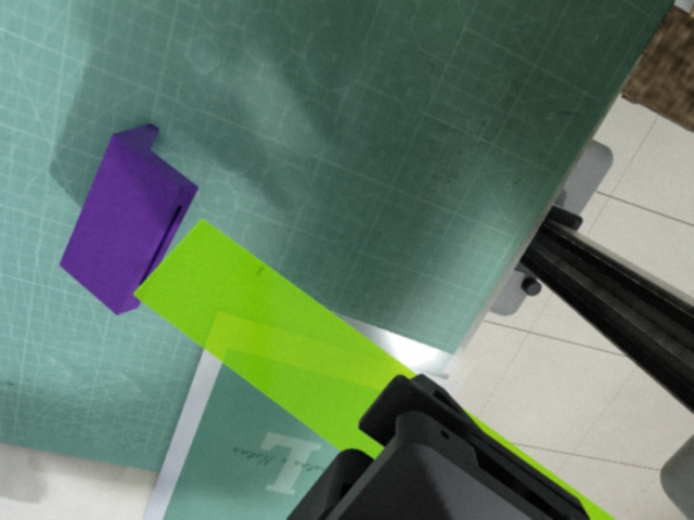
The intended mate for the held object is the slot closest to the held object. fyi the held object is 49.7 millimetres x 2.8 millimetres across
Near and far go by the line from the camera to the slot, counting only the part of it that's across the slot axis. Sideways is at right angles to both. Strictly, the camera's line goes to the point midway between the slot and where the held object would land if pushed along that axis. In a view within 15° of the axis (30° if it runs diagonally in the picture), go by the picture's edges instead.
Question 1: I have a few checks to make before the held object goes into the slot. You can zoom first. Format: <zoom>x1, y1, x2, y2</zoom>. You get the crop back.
<zoom>40, 100, 400, 460</zoom>
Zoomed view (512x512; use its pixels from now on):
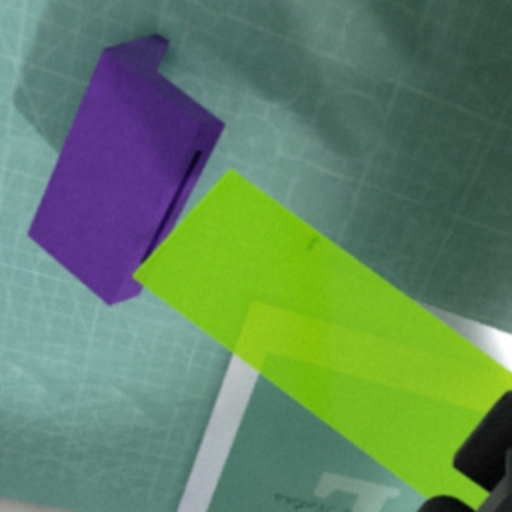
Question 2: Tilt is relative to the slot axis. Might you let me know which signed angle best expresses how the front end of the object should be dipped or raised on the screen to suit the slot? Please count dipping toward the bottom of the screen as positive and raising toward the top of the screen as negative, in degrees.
-3°
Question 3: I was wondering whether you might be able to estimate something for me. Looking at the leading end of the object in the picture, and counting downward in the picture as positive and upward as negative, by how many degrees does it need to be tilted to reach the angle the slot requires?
-3°
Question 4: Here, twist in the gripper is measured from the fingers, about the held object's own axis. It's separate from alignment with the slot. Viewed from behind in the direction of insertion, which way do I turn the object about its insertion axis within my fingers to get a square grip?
Anticlockwise
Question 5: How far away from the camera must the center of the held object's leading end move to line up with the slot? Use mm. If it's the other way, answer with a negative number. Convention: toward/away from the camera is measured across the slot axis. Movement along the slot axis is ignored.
0
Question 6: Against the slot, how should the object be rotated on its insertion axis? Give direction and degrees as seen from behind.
Anticlockwise 34°
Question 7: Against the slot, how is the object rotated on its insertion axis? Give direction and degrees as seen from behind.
Clockwise 34°
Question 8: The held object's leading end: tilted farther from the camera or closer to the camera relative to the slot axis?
Closer
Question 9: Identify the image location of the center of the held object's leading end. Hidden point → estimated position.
(183, 221)
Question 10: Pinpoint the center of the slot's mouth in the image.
(170, 209)
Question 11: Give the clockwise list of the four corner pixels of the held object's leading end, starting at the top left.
(229, 168), (231, 171), (135, 276), (131, 275)
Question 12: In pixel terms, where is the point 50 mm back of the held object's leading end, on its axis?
(296, 304)
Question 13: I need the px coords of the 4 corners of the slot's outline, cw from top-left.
(196, 150), (203, 150), (146, 262), (139, 264)
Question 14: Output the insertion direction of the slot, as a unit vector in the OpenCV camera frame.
[-0.79, -0.60, 0.14]
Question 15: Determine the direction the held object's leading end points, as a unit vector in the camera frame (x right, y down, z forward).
[-0.81, -0.58, 0.06]
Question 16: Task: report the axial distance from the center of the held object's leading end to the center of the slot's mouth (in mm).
7 mm
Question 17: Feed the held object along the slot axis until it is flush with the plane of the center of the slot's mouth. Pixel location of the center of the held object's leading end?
(169, 209)
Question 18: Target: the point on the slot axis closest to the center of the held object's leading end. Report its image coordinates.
(184, 220)
